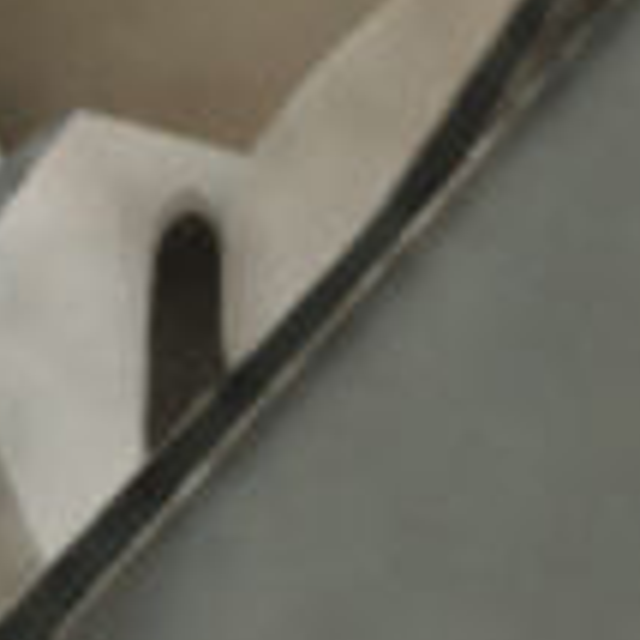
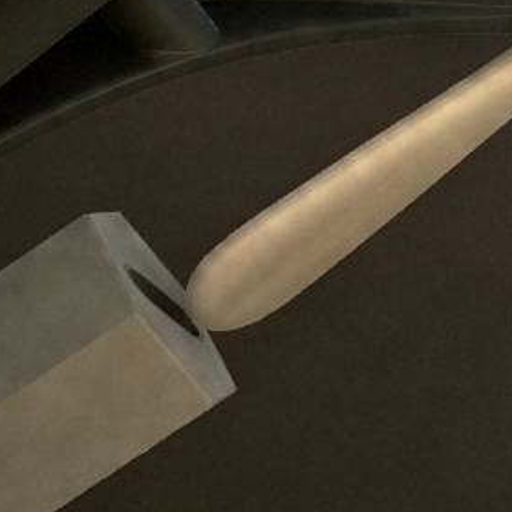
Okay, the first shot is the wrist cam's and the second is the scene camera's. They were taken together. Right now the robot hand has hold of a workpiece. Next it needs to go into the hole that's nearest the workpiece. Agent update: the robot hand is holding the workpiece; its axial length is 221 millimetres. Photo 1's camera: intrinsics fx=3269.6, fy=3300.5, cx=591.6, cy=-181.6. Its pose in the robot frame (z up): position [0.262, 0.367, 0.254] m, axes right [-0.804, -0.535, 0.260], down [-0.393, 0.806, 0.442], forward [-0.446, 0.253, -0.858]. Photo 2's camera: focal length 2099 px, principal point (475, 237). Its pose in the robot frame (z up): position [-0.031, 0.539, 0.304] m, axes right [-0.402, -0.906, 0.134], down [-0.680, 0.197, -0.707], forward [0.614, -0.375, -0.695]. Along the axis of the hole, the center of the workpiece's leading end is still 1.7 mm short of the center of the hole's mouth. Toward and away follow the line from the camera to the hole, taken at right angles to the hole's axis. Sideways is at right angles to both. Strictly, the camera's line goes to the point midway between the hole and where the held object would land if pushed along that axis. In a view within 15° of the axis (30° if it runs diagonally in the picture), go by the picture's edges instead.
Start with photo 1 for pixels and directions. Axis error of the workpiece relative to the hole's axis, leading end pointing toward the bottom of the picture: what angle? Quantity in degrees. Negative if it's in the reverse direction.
8
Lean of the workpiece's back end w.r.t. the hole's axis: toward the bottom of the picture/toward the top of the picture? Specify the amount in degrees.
Up, 8°
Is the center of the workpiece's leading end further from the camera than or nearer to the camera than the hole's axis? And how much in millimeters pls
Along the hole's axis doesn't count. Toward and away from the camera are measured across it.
Further, 4.3 mm
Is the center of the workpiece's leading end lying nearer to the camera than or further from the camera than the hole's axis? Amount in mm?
Further, 4.3 mm
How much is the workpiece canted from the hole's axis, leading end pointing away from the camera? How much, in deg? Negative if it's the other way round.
2
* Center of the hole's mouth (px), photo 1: (188, 362)
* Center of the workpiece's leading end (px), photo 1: (236, 312)
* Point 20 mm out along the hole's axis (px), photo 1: (350, 259)
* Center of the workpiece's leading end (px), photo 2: (191, 319)
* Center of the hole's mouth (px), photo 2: (165, 303)
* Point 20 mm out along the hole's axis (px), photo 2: (276, 229)
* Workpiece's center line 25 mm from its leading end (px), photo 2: (327, 219)
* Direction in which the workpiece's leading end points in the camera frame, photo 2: [-0.80, 0.59, -0.07]
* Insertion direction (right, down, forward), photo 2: [-0.83, 0.55, 0.07]
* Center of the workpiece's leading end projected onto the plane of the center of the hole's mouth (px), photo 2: (182, 325)
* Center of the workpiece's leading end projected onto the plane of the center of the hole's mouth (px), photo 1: (223, 320)
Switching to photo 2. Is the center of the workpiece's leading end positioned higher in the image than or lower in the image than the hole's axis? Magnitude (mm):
Lower, 4.1 mm
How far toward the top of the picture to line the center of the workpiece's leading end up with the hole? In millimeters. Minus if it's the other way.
4.1
